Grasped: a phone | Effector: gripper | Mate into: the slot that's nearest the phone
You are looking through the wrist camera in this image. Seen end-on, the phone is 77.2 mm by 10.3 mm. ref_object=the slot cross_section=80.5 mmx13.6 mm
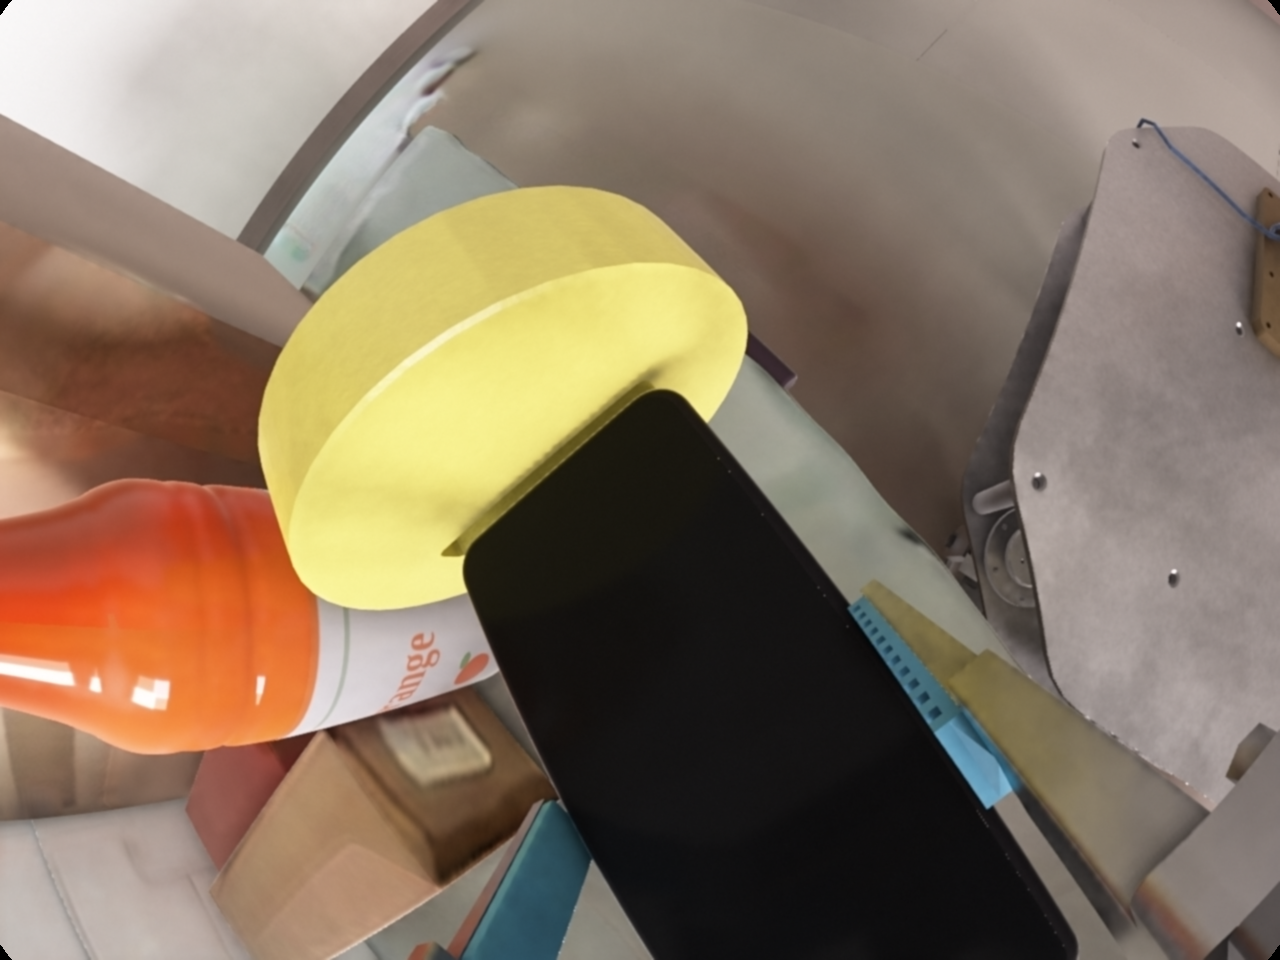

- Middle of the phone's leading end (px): (558, 475)
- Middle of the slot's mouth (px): (543, 476)
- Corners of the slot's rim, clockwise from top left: (436, 556), (645, 377), (660, 392), (463, 557)
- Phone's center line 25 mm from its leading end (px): (599, 548)
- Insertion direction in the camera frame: [-0.55, -0.78, 0.30]
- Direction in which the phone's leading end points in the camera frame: [-0.48, -0.71, 0.52]
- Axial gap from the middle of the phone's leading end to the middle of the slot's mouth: 6.0 mm
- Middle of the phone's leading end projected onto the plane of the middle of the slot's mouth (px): (547, 457)
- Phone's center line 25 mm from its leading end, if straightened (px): (609, 552)
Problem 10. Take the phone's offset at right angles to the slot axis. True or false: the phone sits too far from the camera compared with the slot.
False
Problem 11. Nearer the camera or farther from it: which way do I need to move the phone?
Farther from it.
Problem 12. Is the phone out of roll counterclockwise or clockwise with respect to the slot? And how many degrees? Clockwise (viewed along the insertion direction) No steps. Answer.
0°
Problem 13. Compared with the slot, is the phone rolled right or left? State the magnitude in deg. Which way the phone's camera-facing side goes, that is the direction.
0°
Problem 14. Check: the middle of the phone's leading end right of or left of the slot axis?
Right
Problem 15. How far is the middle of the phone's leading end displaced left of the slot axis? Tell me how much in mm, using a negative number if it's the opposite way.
-3.8
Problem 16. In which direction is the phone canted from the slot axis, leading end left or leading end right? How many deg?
3° right
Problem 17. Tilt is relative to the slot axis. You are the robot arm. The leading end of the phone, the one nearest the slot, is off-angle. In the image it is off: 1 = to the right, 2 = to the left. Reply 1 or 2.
1
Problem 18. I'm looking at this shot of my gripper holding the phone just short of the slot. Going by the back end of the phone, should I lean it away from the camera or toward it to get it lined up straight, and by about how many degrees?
Away from the camera, 14°
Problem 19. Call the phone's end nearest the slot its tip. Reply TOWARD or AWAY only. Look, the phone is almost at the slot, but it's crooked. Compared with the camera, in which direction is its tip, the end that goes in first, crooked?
AWAY
